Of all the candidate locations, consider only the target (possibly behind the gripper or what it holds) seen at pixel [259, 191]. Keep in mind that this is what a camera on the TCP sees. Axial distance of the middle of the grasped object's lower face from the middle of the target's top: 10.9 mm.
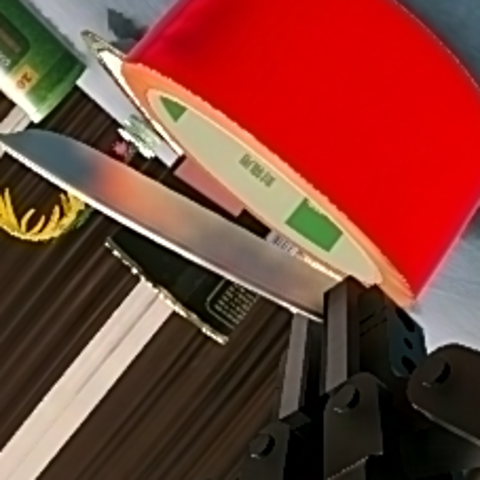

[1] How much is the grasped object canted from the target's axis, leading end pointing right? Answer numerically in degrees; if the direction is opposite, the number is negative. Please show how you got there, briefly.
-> Leading end at (216, 219)
10 mm back along its center line: (201, 247)
If it were straight, that would be at (195, 243)
The difference has a component of 6.6 px right
At about 3.26 px/mm, that's 6.6 / 3.26 = 2.0 mm
Its tail end leans asin(2.0 / 10) = 12° that way, so its leading end points left
Answer: -12
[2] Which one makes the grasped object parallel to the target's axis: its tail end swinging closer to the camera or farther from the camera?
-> Closer
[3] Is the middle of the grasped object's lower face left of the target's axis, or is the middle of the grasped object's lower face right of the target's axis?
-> Left
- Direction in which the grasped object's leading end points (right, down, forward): [0.45, -0.86, 0.22]
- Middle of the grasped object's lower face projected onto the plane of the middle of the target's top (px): (238, 192)
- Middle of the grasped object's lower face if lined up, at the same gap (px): (233, 222)
